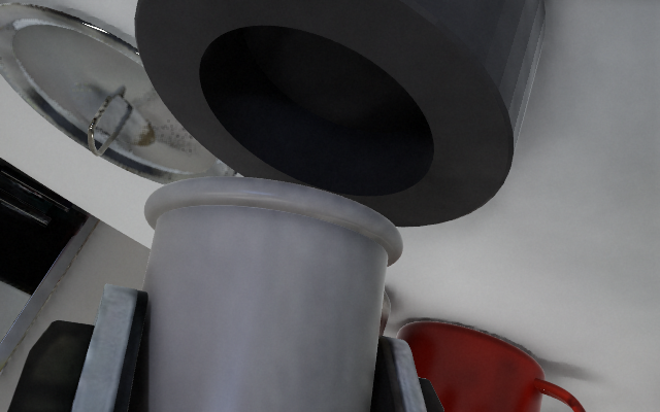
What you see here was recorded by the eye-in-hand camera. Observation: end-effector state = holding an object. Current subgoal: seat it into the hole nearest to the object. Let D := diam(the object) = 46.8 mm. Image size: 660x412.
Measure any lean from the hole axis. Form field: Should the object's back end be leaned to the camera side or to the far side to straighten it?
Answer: The back end should be leaned 4° to the camera side.
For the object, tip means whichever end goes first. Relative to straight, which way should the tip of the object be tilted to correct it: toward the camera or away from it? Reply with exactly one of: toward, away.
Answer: away
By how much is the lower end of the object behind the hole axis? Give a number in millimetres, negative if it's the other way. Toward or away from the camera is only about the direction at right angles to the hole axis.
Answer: 0.6
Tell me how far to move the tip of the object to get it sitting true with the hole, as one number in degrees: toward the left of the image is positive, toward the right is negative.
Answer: -15°
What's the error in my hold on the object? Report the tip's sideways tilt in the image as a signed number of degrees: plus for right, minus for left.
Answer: -15°
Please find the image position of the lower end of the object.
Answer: (277, 223)
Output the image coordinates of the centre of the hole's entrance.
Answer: (312, 125)
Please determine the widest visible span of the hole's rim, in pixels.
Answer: 253
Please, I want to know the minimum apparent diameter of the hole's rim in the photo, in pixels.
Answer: 141
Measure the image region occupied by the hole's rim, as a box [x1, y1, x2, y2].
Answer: [199, 26, 433, 195]
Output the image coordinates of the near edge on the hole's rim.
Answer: (348, 47)
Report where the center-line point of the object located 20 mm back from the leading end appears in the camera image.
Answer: (259, 332)
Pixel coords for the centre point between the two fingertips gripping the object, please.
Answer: (250, 331)
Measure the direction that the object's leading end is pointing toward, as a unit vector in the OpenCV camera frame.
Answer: [0.12, -0.93, 0.34]
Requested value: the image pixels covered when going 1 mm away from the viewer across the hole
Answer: 2.7
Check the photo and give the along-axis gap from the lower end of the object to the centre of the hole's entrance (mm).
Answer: 22.3
